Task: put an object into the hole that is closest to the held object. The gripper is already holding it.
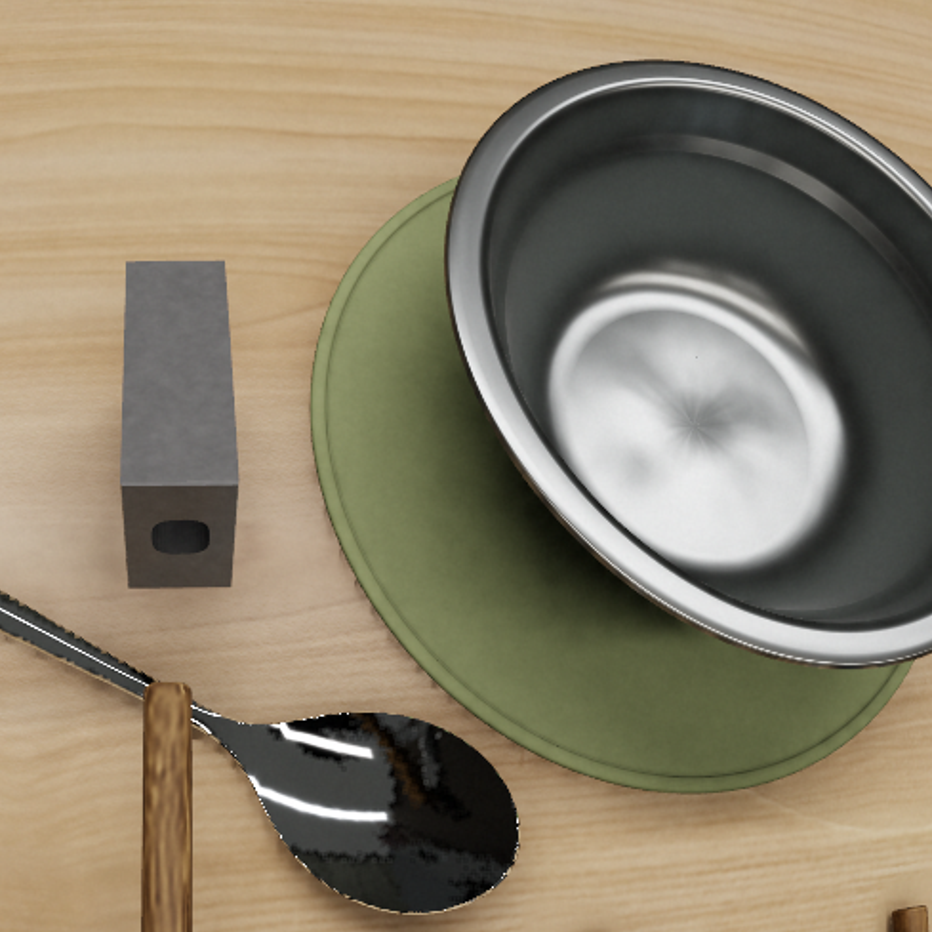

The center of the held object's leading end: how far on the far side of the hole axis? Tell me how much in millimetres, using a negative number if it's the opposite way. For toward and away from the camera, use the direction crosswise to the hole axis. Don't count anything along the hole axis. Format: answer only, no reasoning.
4
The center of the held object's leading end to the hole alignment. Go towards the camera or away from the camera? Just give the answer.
Towards
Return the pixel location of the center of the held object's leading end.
(167, 690)
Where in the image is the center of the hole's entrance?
(180, 537)
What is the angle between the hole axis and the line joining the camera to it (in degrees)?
55°
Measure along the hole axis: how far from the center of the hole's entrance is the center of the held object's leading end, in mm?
26 mm
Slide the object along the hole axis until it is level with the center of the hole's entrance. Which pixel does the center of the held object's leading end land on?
(167, 551)
